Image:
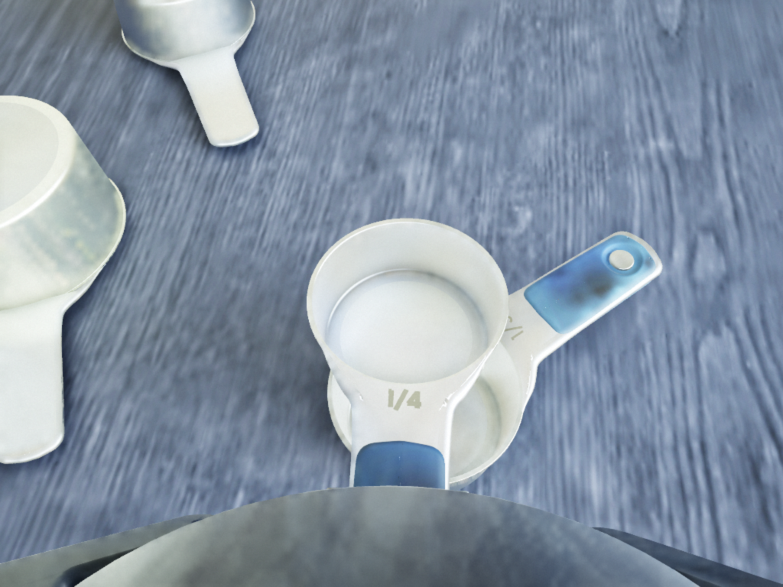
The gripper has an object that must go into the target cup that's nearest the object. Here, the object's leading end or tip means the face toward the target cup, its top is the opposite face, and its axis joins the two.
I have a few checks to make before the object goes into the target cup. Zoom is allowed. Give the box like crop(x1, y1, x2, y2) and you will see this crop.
crop(270, 180, 630, 540)
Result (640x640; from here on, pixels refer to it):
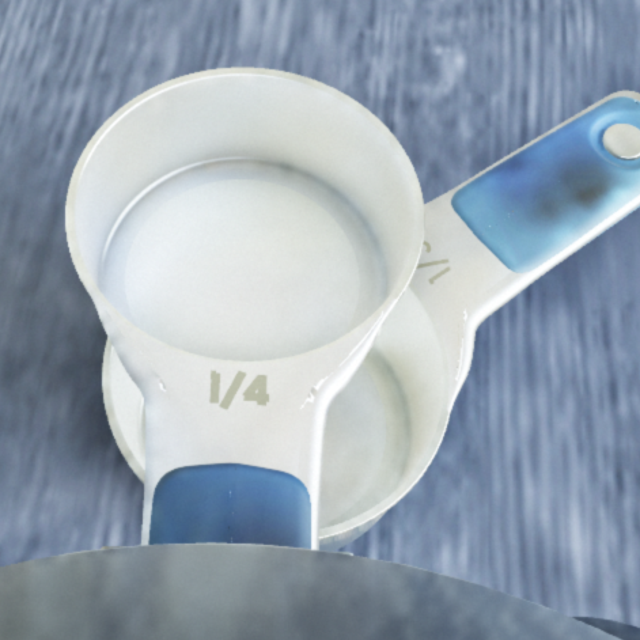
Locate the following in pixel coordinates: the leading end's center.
[242, 278]
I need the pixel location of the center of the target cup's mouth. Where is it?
[276, 367]
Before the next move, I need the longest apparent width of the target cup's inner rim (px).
333
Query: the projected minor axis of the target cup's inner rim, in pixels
306
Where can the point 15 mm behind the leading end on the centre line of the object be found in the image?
[243, 236]
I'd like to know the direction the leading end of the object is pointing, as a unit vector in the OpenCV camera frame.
[0.00, 0.55, 0.84]
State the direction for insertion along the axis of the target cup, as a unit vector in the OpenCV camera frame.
[0.02, 0.53, 0.85]
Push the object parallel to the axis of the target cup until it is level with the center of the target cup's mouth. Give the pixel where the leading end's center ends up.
[241, 306]
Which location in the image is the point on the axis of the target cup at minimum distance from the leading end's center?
[278, 341]
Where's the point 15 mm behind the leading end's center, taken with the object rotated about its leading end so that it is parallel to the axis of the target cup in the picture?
[242, 237]
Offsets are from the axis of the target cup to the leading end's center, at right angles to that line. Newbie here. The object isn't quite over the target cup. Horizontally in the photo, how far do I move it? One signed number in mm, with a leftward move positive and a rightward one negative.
-7 mm
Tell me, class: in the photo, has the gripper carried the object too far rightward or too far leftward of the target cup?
It has carried it too far leftward.
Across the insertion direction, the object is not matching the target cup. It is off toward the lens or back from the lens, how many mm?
Back from the lens, 13 mm.
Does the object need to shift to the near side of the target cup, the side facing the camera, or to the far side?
near
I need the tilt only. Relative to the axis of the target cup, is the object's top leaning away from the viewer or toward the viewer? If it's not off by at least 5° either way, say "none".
none
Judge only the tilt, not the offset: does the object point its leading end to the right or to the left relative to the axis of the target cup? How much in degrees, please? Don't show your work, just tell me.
1° left
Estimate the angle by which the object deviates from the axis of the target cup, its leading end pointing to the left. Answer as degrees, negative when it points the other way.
1
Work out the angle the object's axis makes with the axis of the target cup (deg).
2
